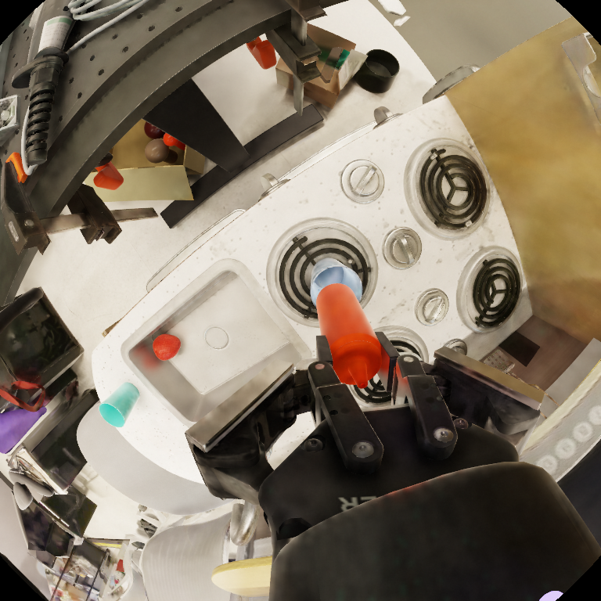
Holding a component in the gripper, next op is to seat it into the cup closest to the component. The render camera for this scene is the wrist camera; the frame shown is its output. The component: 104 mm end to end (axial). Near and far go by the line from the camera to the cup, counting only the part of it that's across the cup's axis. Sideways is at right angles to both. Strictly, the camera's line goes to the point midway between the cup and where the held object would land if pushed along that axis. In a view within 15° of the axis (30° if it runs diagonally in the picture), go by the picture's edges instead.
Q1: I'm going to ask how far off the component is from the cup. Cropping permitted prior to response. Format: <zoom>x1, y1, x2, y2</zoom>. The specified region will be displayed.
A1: <zoom>250, 230, 420, 400</zoom>
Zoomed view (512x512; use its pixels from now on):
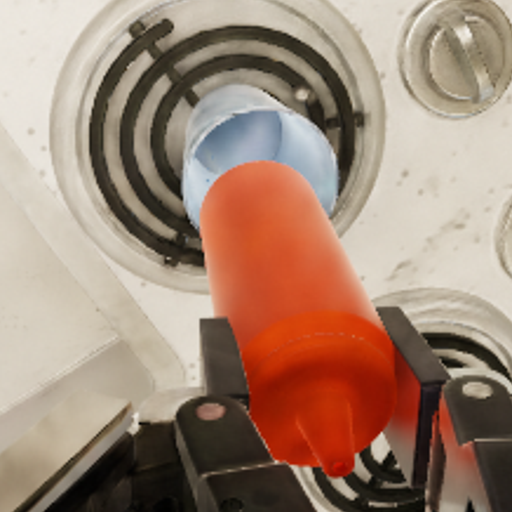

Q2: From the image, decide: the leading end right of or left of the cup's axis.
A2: left

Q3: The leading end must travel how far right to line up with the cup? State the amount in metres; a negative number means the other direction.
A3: 0.005

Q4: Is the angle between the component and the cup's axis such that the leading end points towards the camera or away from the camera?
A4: towards

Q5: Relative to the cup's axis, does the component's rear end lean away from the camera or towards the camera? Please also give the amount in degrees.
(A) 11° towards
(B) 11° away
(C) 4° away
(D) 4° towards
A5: C
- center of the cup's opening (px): [261, 185]
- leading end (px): [258, 215]
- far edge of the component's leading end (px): [284, 261]
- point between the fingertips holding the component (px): [299, 345]
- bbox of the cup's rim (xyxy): [185, 110, 335, 256]
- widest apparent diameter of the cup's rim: 151 px
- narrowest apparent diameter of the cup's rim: 143 px
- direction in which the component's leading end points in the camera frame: [-0.02, -0.40, 0.92]
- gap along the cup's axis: 0.022 m
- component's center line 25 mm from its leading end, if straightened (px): [274, 246]
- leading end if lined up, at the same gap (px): [274, 207]
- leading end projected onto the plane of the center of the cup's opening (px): [247, 192]
